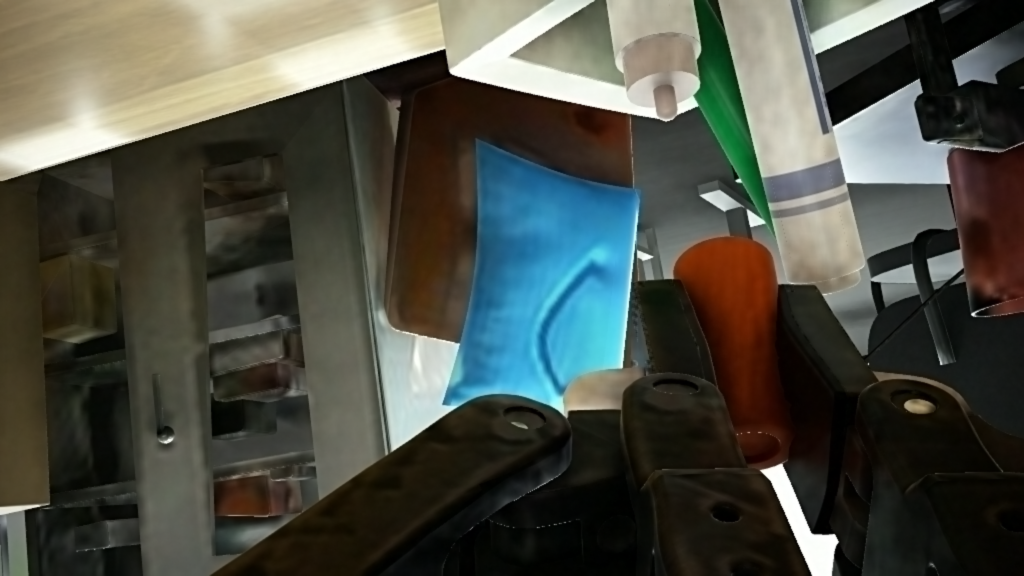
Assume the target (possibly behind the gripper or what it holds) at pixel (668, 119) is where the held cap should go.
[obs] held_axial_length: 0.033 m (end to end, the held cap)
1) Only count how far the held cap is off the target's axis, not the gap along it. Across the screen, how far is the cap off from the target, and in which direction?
4 mm to the right
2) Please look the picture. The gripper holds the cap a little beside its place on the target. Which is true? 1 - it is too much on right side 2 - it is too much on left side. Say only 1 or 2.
1
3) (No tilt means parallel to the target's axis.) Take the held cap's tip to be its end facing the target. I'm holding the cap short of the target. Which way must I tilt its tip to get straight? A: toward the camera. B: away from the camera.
A
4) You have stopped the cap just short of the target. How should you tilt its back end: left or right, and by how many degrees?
Right, 3°
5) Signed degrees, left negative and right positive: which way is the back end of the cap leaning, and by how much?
-3°
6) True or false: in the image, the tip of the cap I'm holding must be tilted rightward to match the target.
False
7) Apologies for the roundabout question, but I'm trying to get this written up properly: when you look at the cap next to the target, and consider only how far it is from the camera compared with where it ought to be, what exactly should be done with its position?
Move it closer to the camera
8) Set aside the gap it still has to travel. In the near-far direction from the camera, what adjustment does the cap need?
Move it nearer the camera.
